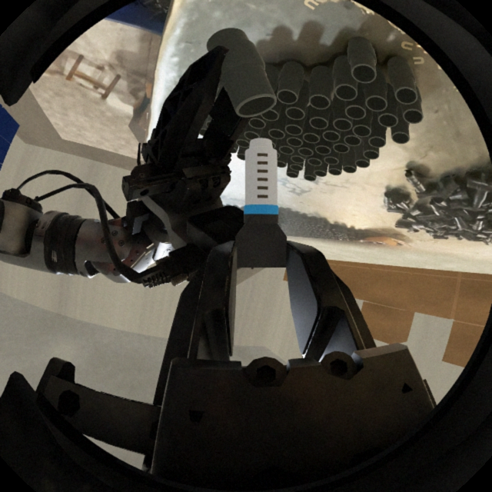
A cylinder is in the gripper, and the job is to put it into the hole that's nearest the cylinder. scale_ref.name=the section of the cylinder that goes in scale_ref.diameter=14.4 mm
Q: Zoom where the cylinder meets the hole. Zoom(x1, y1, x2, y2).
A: zoom(130, 50, 350, 270)
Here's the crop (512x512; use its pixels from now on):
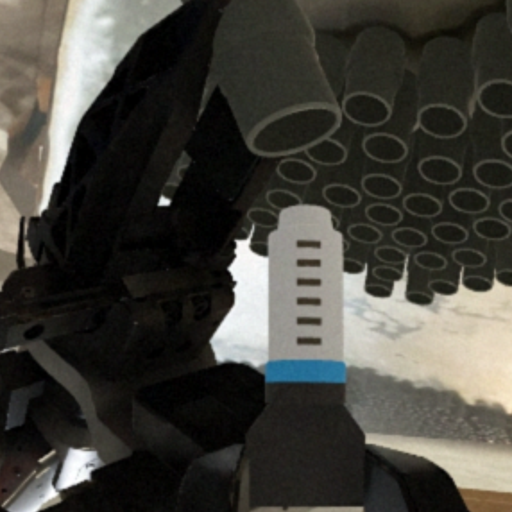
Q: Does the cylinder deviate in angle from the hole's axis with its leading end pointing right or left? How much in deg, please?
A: Right, 19°
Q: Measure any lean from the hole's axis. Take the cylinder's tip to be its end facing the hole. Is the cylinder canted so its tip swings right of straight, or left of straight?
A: Right
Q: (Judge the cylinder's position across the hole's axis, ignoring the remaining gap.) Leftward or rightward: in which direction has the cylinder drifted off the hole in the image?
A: Leftward
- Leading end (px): (305, 213)
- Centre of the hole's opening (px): (295, 133)
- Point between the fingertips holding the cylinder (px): (304, 454)
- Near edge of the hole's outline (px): (288, 113)
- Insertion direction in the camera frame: [-0.33, -0.94, -0.11]
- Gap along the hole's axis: 18.1 mm
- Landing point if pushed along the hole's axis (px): (275, 139)
